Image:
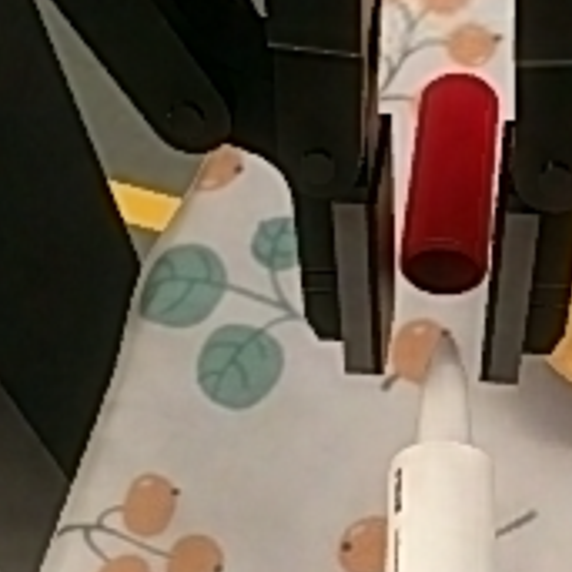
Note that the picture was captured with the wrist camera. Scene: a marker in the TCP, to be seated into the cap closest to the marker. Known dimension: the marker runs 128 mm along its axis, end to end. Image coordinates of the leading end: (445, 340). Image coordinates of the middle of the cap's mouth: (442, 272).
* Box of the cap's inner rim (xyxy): [405, 249, 480, 294]
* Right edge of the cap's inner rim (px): (480, 276)
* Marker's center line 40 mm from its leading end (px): (440, 541)
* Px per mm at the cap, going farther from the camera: 3.3
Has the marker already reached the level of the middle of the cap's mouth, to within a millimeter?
No
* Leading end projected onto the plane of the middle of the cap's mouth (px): (452, 273)
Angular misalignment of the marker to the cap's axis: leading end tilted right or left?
Left
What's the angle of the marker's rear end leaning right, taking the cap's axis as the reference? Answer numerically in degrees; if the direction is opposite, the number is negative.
+3
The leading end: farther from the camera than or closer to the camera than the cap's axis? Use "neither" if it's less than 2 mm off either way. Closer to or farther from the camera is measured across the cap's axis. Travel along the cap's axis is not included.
neither
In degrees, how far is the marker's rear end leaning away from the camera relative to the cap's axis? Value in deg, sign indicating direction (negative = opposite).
-5
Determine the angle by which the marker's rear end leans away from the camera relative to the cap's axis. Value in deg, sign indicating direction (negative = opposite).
-5
